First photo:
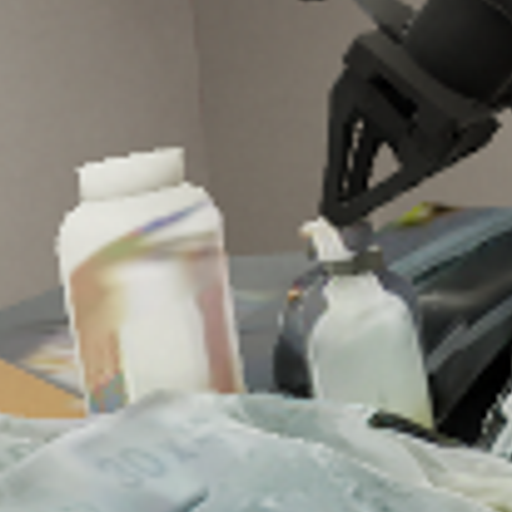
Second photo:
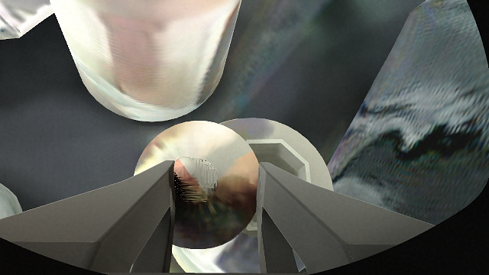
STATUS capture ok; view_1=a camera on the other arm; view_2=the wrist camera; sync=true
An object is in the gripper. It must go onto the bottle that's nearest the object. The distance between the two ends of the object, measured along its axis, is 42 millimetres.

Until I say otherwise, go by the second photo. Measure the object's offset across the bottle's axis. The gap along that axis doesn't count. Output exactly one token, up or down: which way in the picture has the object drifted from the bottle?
down
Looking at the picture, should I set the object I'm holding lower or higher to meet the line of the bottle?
higher
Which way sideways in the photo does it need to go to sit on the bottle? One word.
right
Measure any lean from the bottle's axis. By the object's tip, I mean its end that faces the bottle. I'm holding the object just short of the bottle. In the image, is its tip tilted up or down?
Up
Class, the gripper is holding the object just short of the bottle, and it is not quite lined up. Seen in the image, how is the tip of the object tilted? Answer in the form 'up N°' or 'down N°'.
up 4°
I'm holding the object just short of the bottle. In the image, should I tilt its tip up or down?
Down
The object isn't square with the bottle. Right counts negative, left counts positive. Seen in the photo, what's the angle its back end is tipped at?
10°
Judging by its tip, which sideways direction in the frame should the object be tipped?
Left
